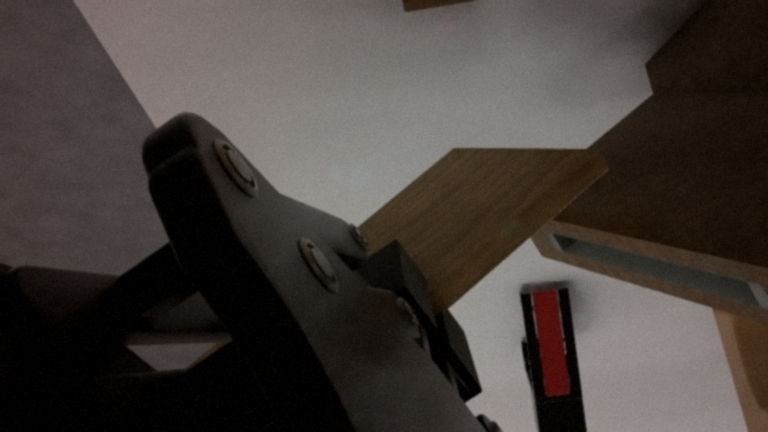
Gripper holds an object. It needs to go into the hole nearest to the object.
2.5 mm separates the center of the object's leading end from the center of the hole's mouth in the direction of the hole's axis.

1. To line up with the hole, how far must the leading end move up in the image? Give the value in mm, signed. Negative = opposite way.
-28.0

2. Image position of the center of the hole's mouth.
(640,264)

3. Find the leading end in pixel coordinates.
(520,156)

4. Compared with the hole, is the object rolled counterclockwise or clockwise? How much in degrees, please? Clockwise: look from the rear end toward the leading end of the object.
Counterclockwise, 3°

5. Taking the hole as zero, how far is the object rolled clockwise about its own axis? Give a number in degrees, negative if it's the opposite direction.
-3

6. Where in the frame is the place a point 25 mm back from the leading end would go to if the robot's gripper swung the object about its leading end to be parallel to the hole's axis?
(415,241)

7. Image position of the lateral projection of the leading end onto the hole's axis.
(629,273)

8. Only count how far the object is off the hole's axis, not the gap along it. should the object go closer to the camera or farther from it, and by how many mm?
closer to the camera, 2.4 mm

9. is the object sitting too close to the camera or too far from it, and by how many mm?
too far from the camera, 2.4 mm

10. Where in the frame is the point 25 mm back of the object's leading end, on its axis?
(416,243)

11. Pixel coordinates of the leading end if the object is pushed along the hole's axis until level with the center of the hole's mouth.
(530,147)

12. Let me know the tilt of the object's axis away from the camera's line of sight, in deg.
69°

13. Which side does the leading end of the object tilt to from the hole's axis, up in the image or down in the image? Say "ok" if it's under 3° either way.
ok

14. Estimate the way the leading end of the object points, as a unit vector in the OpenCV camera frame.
[0.75, -0.62, 0.21]

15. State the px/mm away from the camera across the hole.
2.3

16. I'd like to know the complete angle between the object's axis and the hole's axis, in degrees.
1°
